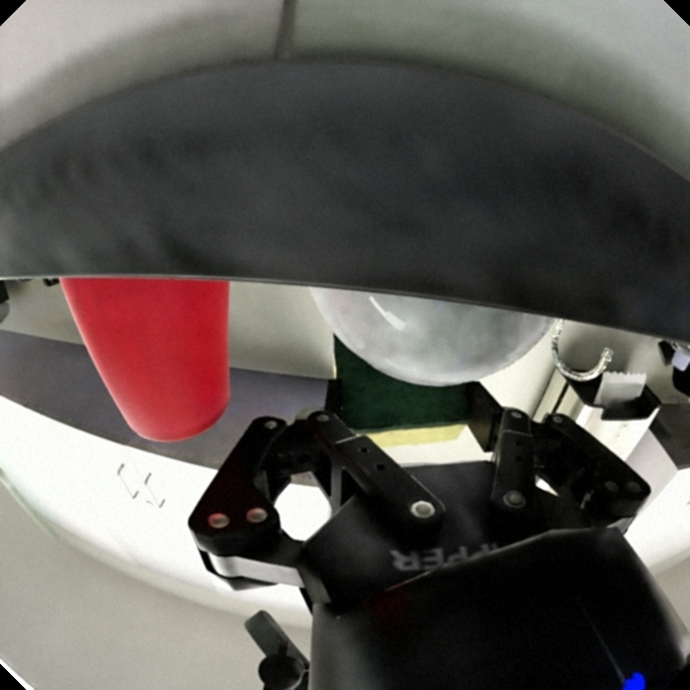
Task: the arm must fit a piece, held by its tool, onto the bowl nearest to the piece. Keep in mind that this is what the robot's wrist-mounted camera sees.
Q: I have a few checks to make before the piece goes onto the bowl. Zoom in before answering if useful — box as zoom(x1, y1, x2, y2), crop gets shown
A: zoom(250, 230, 500, 480)
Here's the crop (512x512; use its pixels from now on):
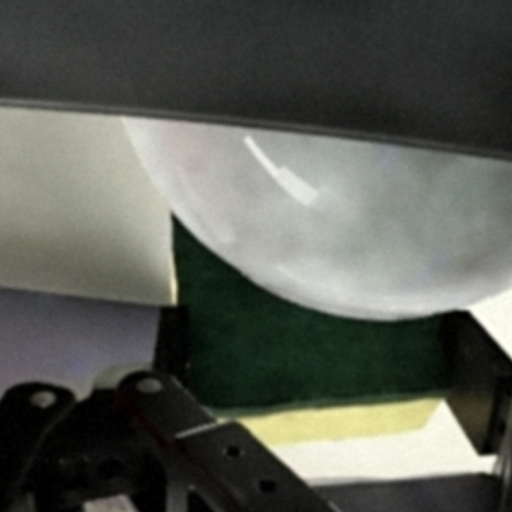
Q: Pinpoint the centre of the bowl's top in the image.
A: (346,239)
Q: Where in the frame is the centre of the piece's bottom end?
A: (308,272)
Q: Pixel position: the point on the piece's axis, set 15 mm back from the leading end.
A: (299,307)
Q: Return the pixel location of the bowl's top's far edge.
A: (354,187)
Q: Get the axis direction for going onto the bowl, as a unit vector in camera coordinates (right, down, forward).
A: [0.07, -0.87, -0.49]
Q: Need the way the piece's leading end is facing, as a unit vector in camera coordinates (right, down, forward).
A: [0.04, -0.70, -0.71]
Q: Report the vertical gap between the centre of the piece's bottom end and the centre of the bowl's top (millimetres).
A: 18.7
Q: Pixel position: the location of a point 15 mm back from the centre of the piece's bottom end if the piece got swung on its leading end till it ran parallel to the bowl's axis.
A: (299,317)
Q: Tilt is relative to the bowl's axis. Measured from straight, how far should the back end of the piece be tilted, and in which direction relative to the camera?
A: 16°, toward the camera
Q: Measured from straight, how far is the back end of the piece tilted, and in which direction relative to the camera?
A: 16°, away from the camera
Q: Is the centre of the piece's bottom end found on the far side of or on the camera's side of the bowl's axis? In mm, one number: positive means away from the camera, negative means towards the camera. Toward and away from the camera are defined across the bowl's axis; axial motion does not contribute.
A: +12.9
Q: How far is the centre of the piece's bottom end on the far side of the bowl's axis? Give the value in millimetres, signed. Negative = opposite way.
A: +12.9
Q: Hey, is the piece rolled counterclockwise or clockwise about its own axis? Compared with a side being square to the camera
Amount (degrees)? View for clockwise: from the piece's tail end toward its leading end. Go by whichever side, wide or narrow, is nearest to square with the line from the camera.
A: 21° clockwise
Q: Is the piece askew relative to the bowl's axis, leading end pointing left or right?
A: right
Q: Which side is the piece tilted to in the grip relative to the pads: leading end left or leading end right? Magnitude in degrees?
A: 1° right
